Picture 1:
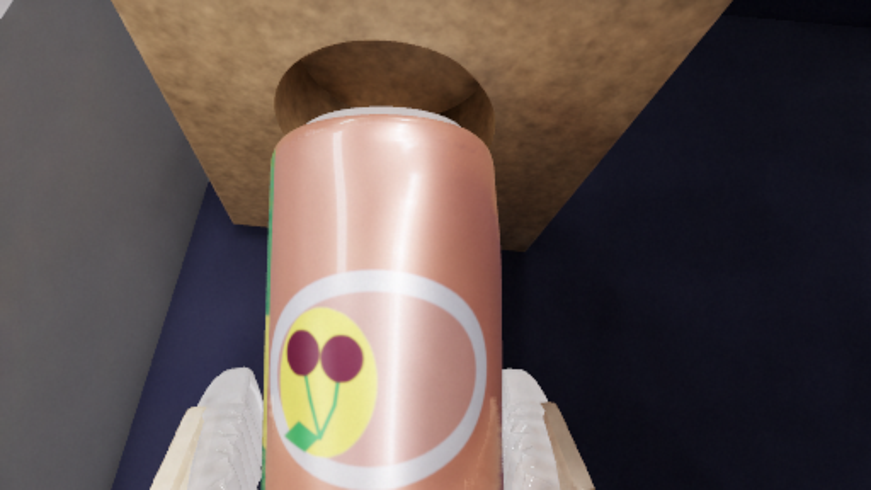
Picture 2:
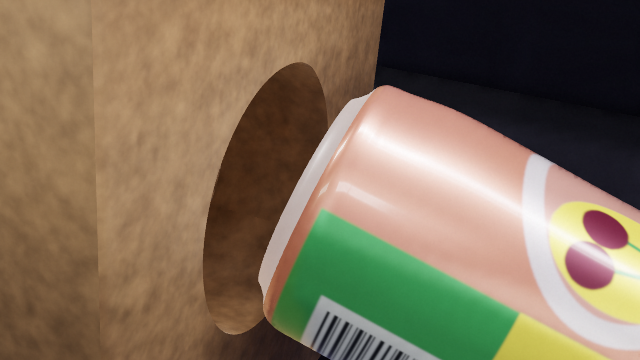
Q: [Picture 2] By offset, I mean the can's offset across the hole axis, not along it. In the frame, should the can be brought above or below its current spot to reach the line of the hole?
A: Below
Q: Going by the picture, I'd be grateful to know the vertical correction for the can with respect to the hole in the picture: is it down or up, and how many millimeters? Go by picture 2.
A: Down, 4 mm
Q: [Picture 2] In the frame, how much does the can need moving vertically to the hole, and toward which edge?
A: 4 mm, toward the bottom edge
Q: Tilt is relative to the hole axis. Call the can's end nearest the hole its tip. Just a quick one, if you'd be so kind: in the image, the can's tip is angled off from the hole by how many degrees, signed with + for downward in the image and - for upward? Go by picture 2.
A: -13°
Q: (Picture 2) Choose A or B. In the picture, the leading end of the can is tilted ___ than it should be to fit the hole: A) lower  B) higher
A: B
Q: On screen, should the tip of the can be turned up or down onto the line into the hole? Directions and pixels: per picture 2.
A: down
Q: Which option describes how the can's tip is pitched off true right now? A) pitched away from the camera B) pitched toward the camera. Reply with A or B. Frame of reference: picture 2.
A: B
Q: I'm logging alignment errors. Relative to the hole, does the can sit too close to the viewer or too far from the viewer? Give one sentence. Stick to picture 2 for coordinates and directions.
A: It sits too close to the viewer.
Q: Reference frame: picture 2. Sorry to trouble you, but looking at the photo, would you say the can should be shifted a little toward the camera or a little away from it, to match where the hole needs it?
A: away
